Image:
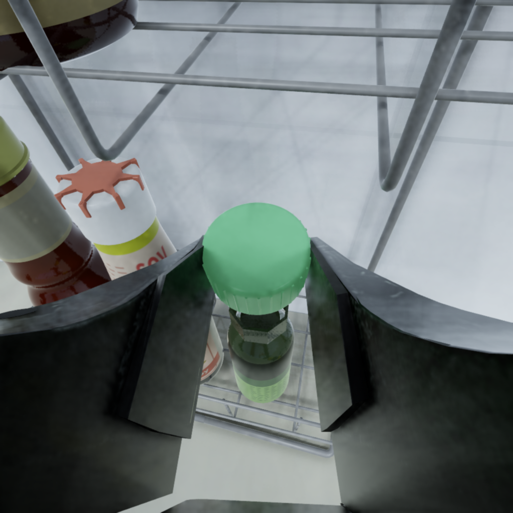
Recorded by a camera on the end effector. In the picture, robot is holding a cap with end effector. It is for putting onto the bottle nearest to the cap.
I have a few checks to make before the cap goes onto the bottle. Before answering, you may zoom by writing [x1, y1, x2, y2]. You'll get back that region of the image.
[130, 150, 370, 390]
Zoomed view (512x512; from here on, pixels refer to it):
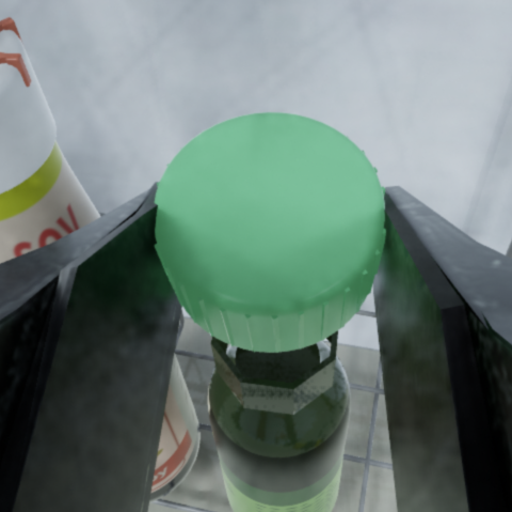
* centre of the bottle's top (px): (277,328)
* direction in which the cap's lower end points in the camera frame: [0.04, 0.48, 0.87]
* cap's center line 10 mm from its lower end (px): (270,225)
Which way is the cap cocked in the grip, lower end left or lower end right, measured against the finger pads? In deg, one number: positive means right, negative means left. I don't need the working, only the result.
0
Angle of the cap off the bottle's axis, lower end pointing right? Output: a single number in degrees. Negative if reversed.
1
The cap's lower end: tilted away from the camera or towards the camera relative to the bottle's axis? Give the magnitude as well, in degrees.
9° away
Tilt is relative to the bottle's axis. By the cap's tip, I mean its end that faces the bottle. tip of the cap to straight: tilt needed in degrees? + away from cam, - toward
-9°
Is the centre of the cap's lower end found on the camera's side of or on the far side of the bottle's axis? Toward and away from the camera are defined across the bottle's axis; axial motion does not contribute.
camera's side
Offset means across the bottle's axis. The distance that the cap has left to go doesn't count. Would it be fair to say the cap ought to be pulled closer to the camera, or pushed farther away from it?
pushed
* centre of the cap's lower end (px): (272,253)
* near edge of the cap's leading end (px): (278,355)
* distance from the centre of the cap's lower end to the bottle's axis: 8 mm
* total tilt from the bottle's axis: 9°
